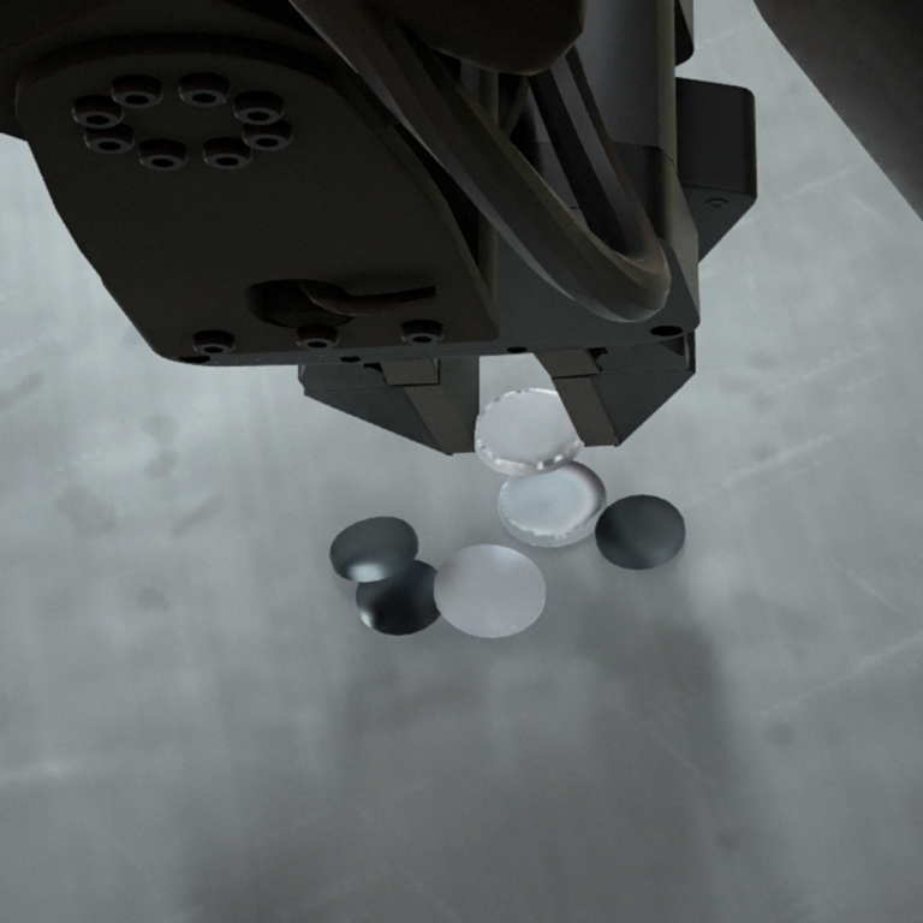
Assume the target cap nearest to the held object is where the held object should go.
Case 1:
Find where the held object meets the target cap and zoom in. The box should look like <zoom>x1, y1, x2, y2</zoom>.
<zoom>320, 250, 710, 640</zoom>
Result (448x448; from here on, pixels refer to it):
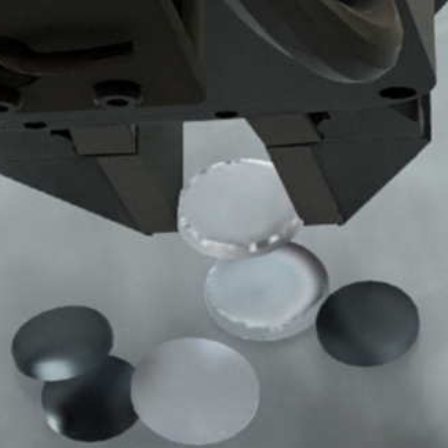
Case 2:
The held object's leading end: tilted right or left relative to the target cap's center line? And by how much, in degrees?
0 degrees
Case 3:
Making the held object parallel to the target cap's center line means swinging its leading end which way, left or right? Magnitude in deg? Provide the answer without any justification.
0 degrees
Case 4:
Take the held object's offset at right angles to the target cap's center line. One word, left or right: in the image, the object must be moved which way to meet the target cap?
right
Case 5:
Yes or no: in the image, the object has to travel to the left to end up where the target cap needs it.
No
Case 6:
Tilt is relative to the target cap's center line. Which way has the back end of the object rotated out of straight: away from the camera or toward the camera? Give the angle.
Away from the camera, 4°
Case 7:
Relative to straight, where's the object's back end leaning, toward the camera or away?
It's leaning away from the camera.
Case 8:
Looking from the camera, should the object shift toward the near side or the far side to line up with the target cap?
Far side
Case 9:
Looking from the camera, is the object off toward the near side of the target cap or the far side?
Near side
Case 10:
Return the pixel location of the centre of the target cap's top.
(266, 282)
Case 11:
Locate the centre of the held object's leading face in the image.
(241, 214)
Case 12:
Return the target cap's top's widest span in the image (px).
125 px
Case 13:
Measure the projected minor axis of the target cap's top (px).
93 px
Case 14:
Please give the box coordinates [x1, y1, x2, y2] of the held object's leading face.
[176, 169, 306, 260]
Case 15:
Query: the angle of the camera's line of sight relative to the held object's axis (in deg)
47 degrees
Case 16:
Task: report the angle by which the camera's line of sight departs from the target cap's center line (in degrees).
42 degrees
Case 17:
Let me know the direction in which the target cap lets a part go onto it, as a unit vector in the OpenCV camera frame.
[0.10, 0.67, 0.74]
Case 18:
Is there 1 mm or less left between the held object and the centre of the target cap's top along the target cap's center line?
No
